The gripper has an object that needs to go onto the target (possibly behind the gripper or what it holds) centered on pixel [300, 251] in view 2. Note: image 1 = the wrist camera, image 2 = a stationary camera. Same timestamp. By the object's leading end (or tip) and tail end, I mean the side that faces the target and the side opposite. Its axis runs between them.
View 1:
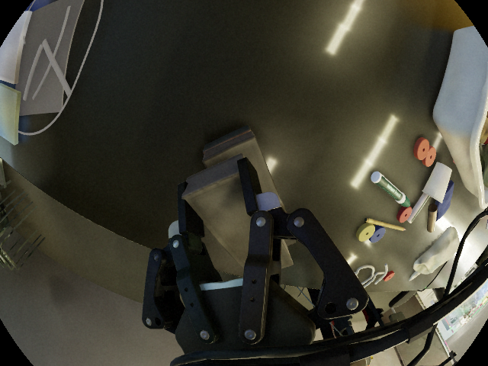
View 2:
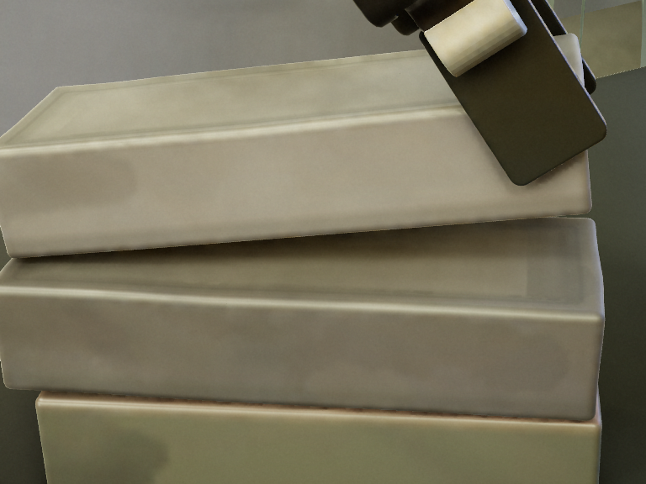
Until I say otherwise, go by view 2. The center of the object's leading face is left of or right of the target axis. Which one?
Right
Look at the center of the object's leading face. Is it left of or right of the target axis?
Right
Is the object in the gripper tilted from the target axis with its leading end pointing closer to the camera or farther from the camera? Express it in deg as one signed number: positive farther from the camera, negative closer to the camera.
-2
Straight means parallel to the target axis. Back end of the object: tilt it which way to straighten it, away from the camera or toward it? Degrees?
Toward the camera, 2°
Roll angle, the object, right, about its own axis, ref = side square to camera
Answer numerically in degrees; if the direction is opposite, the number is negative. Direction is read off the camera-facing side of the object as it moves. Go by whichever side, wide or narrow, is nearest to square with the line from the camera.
-12
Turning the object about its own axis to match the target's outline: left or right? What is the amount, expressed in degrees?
Left, 1 degree
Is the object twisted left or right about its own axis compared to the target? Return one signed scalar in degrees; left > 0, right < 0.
-1
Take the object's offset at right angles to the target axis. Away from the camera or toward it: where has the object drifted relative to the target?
Away from it
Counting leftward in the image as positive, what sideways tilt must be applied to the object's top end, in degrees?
-6°
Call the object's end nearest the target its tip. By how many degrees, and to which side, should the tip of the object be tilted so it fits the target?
6° to the left
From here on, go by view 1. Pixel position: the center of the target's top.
(257, 209)
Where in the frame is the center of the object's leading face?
(246, 219)
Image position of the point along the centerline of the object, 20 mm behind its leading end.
(248, 235)
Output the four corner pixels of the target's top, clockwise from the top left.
(201, 160), (256, 136), (297, 242), (257, 257)
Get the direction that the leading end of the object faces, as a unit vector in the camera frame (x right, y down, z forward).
[-0.10, -0.55, 0.83]
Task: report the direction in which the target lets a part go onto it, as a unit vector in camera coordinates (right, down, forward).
[-0.07, -0.46, 0.89]
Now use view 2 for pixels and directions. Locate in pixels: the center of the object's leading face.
(305, 197)
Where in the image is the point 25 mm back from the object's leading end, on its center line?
(287, 94)
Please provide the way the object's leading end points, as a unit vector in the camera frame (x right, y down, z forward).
[0.15, 0.91, 0.39]
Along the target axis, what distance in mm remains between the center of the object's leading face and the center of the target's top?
7.5 mm
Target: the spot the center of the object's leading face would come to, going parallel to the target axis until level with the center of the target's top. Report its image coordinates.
(306, 227)
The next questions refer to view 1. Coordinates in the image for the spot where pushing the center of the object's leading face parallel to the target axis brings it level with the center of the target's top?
(245, 214)
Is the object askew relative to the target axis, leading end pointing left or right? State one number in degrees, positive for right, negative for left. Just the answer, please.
-1
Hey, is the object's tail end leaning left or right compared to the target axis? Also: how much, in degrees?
Right, 1 degree
